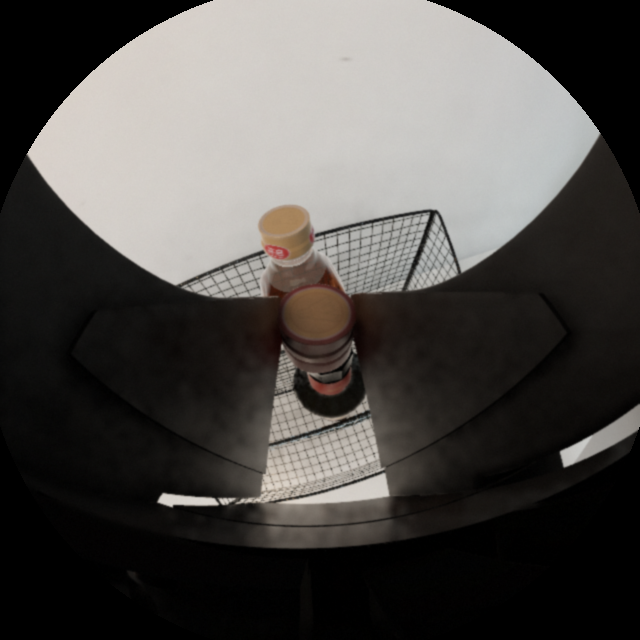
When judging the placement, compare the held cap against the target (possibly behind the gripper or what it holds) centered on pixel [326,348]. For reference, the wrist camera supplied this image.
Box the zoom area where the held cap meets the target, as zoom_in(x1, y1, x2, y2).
zoom_in(260, 280, 390, 410)
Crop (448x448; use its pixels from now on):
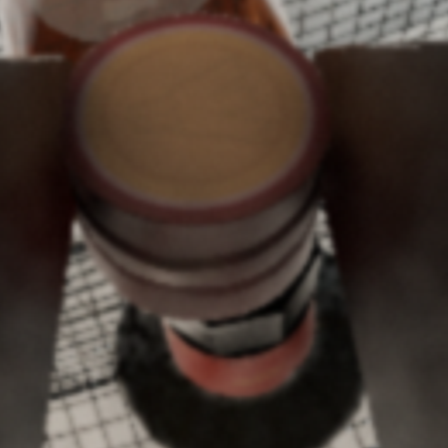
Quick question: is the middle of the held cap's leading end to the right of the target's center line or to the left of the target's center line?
Left
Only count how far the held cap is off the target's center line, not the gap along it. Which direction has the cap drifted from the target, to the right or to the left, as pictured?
It has drifted to the left.
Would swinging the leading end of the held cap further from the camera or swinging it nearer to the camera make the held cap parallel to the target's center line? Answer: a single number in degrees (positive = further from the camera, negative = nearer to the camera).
11
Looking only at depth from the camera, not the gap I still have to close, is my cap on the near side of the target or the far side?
It's on the far side.
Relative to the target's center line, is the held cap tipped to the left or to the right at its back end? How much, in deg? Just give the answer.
Right, 5°
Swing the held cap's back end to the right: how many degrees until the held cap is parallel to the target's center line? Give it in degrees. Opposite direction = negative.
-5
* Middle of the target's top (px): (227, 236)
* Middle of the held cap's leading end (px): (199, 222)
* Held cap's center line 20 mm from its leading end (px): (194, 130)
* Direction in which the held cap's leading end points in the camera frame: [0.02, 0.62, 0.78]
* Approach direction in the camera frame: [0.08, 0.44, 0.89]
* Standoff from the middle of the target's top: 5.3 mm
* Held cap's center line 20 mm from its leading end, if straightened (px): (184, 161)
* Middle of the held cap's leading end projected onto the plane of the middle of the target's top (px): (202, 235)
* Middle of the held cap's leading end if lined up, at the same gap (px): (225, 223)
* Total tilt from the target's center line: 12°
